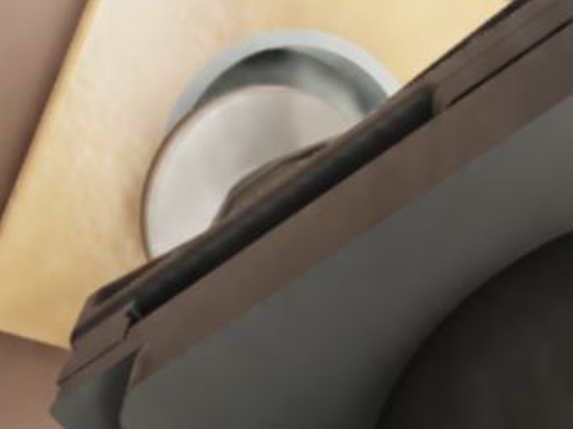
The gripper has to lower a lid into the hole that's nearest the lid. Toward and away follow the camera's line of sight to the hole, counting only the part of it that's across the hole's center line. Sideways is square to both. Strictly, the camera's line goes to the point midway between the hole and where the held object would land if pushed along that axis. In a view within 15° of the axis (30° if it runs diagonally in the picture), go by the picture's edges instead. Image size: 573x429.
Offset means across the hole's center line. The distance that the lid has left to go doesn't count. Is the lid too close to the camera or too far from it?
Too close
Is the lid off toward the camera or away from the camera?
toward the camera
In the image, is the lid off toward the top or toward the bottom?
Bottom
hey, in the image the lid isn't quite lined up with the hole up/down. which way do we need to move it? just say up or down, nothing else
up
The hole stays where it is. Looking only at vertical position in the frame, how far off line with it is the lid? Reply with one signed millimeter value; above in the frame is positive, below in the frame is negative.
-12 mm
